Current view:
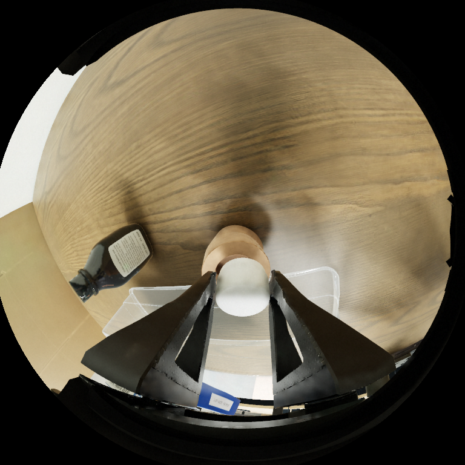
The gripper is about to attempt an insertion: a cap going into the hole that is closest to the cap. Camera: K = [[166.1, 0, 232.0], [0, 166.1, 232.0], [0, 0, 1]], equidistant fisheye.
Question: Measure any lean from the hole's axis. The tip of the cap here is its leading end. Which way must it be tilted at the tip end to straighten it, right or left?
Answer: left
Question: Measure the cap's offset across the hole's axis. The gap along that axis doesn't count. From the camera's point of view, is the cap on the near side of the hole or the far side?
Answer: The near side.
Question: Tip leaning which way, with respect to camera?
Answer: Toward the camera.
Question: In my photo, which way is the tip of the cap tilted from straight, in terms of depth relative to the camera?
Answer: Toward the camera
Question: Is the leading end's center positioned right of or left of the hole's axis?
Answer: right
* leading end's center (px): (242, 276)
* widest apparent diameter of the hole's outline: 43 px
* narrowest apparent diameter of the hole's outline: 37 px
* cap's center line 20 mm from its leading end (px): (242, 300)
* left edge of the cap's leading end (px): (220, 278)
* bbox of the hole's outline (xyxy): [214, 254, 257, 292]
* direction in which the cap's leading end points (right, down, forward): [0.04, -0.43, 0.90]
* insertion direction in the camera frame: [-0.07, -0.25, 0.97]
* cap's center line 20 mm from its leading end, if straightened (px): (247, 294)
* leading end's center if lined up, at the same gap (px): (238, 285)
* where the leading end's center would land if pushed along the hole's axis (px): (239, 265)
